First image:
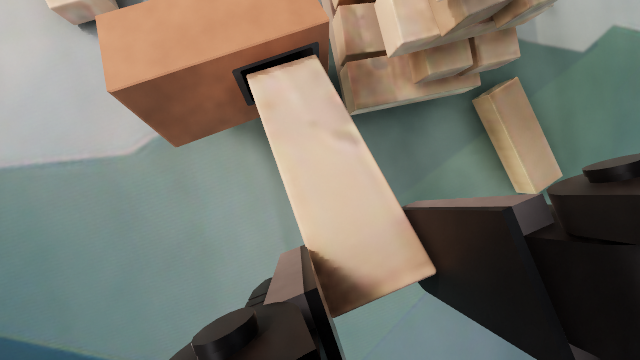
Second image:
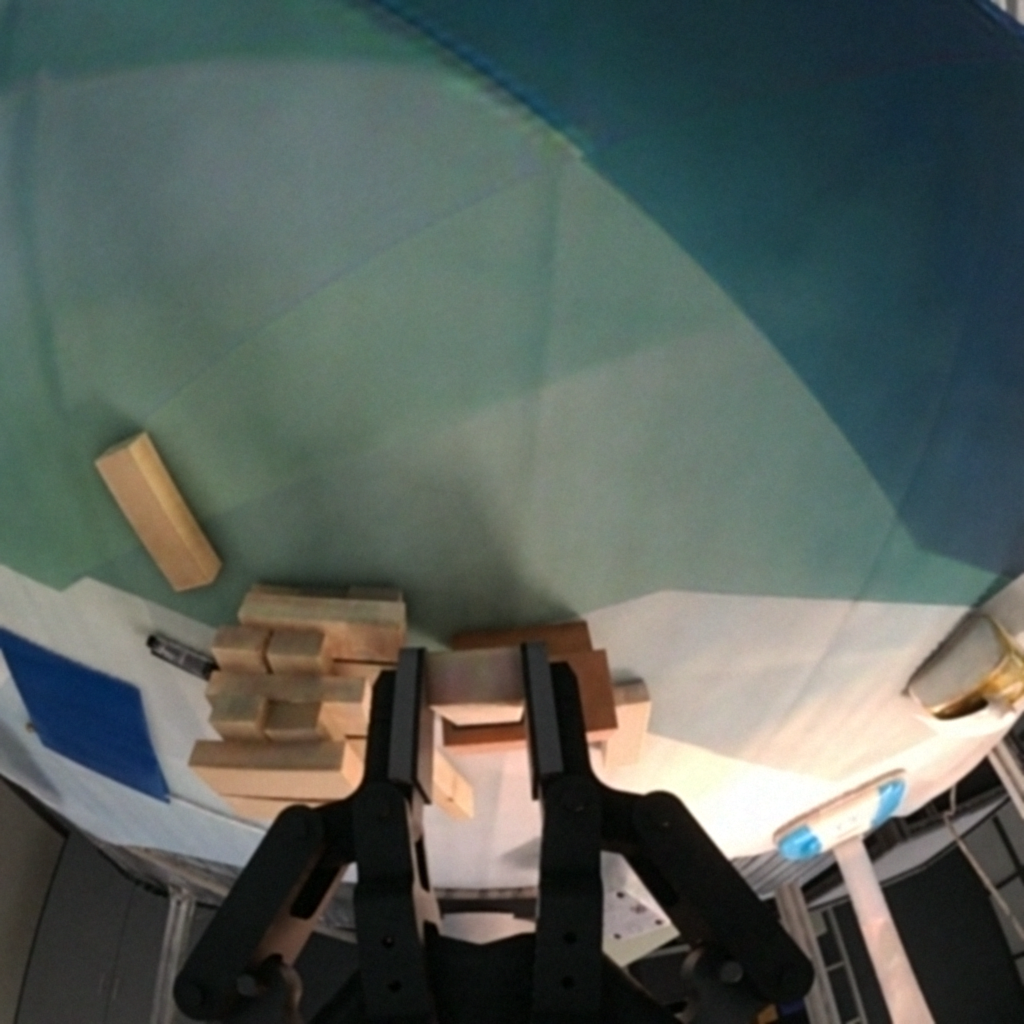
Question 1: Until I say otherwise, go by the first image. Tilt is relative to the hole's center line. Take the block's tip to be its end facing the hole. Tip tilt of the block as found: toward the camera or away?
As found, the tip is tilted 6° away from the camera.

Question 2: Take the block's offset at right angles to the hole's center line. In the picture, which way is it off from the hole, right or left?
right

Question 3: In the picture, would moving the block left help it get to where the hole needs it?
Yes
